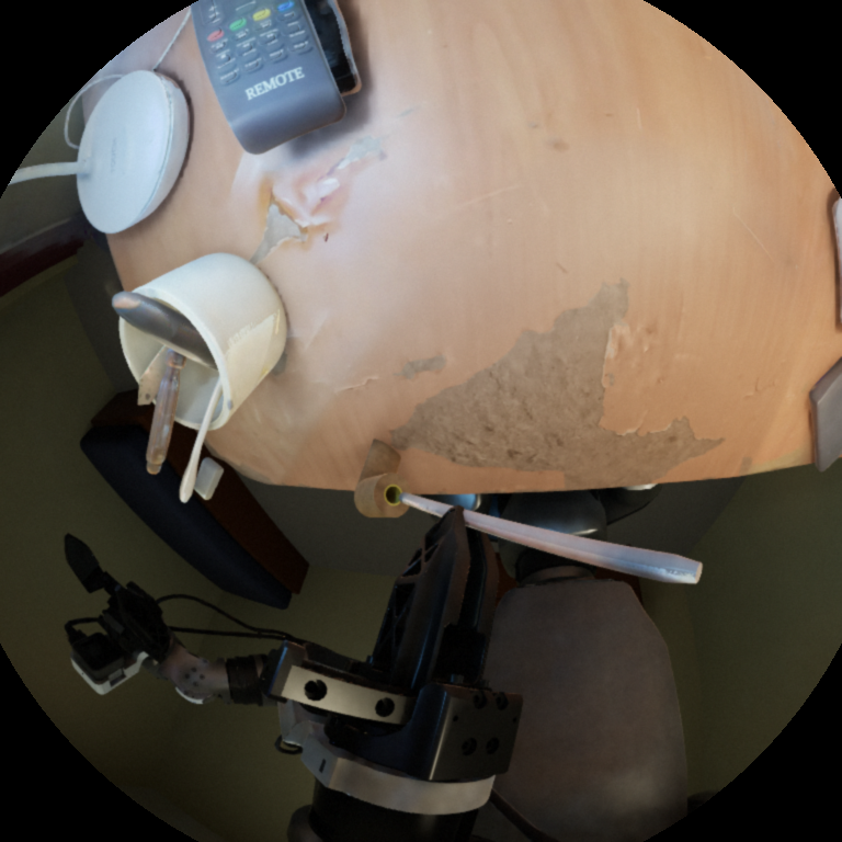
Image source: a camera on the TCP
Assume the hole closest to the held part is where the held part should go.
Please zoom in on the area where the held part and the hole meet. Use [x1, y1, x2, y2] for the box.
[360, 450, 470, 560]
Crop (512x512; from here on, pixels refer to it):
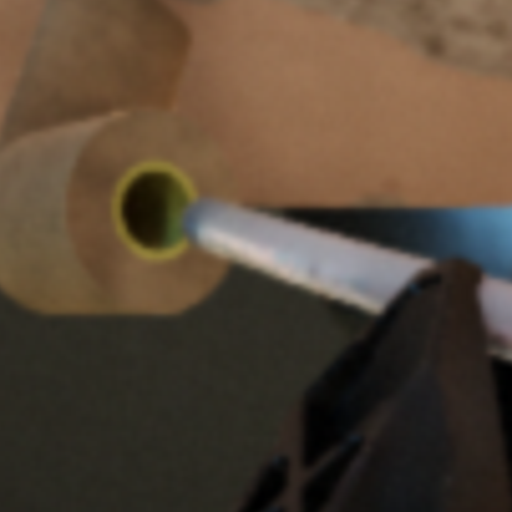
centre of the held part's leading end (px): (205, 222)
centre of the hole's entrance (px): (156, 210)
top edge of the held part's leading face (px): (203, 196)
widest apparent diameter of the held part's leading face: 52 px
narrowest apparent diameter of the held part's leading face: 48 px
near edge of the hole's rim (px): (121, 214)
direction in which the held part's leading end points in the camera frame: [-0.42, 0.09, 0.90]
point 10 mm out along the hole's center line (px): (195, 206)
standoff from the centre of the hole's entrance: 2.6 mm
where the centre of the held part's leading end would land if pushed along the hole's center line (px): (195, 223)
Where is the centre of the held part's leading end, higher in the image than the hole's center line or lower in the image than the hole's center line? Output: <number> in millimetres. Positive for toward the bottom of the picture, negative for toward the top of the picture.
2.4
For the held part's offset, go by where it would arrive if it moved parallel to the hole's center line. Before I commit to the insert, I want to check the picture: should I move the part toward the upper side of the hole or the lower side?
Move it toward the upper side in the picture.
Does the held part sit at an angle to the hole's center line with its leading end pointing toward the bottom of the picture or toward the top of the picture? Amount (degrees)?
9° up
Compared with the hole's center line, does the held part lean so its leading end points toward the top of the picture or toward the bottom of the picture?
up
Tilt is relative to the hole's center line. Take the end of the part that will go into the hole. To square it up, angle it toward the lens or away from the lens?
Toward the lens
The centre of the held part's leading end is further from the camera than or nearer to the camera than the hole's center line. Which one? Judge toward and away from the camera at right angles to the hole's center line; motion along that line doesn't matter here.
further
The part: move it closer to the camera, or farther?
Closer
